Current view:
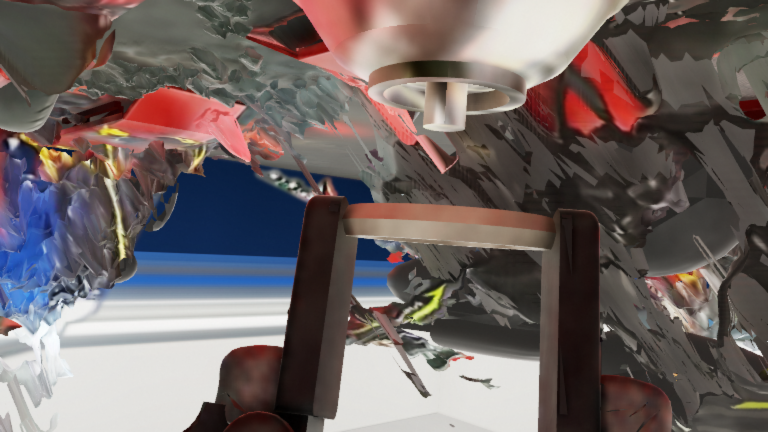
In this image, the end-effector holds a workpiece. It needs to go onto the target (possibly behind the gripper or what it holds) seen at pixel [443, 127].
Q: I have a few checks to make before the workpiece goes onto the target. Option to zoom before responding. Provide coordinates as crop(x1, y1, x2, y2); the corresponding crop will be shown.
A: crop(280, 40, 650, 410)
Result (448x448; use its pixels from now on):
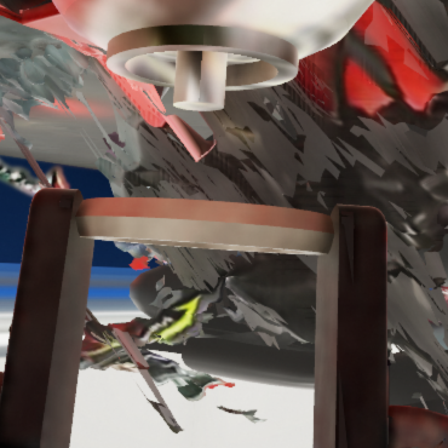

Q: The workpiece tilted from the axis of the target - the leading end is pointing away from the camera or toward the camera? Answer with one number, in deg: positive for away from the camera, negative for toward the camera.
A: 1

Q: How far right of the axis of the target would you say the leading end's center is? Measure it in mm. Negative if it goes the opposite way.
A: 2.0

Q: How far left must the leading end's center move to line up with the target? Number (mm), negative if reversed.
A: 2.0

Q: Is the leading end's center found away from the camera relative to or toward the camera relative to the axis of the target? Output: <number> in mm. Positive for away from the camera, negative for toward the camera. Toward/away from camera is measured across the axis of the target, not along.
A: -0.5
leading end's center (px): (204, 210)
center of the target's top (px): (198, 106)
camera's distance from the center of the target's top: 12.2 cm
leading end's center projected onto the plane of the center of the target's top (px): (211, 106)
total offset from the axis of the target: 2.1 mm
